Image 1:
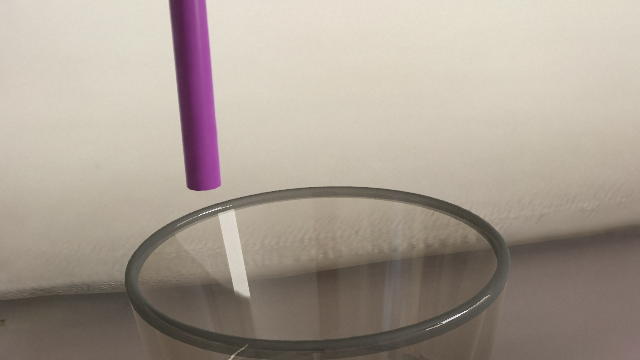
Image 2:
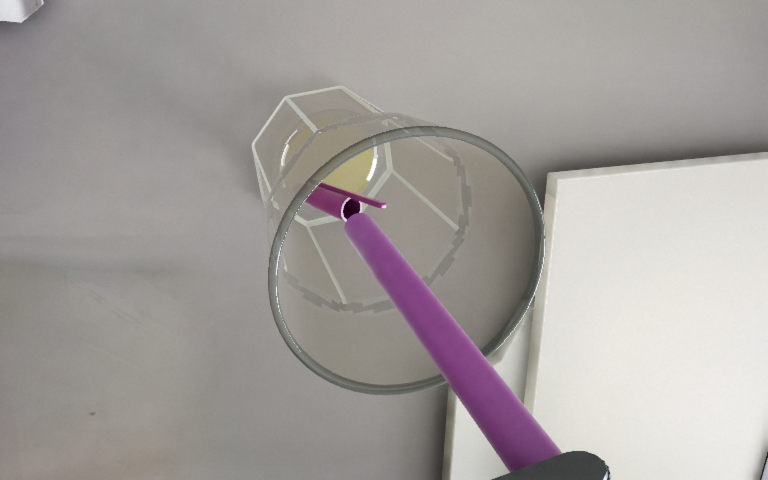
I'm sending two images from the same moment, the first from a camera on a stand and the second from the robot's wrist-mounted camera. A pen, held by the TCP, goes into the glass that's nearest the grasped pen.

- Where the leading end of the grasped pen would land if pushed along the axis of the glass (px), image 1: x=209, y=232
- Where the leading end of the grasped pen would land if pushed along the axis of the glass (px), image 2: x=347, y=211
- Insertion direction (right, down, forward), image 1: [0.05, 0.94, 0.33]
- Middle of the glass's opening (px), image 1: x=316, y=248
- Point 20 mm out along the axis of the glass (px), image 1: x=311, y=167
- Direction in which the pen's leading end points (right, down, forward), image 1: [0.04, 0.94, 0.33]
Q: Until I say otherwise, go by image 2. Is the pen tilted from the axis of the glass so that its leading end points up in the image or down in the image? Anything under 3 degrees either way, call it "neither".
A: neither
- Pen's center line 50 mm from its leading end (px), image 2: x=425, y=314
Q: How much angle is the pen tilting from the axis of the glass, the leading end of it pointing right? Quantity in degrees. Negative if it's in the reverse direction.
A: 0
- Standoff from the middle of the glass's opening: 12.4 mm
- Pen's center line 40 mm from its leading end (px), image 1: x=189, y=19
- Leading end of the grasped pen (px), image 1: x=204, y=184
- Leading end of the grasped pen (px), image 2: x=359, y=227
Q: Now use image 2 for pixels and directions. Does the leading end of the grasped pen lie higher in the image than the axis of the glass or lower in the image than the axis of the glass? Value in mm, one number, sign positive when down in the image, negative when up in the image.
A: -21.7
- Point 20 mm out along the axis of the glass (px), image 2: x=438, y=301
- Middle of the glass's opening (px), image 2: x=414, y=271
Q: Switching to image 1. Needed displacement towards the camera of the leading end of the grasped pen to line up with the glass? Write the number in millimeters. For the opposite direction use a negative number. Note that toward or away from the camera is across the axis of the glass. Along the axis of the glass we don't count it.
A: 15.8
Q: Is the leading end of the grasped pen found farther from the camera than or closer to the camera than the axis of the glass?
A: Farther
